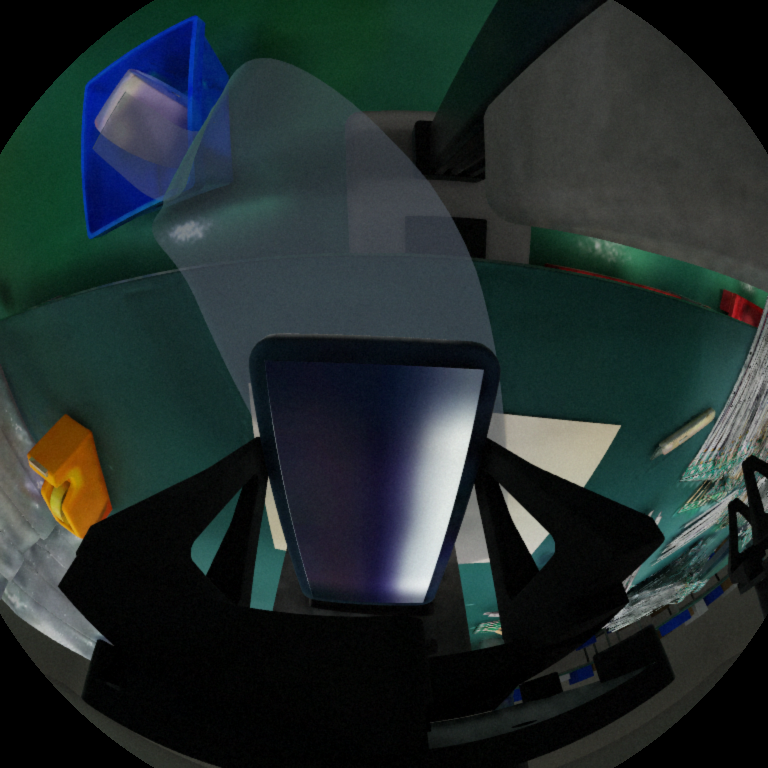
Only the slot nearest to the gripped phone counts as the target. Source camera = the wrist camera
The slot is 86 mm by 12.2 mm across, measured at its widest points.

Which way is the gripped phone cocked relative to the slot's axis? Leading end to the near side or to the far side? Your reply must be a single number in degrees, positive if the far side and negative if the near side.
-1
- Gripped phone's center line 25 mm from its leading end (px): x=368, y=583
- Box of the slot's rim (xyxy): [309, 592, 434, 616]
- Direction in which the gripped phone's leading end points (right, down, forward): [-0.04, 0.91, 0.42]
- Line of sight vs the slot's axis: 21°
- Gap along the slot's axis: 12.1 mm
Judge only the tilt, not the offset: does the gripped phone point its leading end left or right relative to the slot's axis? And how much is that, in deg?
8° right
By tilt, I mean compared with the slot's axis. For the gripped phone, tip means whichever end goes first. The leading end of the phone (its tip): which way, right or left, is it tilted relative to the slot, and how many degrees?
Right, 8°
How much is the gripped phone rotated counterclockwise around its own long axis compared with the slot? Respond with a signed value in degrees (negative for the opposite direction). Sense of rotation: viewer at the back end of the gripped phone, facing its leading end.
-1
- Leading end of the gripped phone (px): x=368, y=600
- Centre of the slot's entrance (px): x=373, y=606
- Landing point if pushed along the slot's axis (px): x=365, y=606
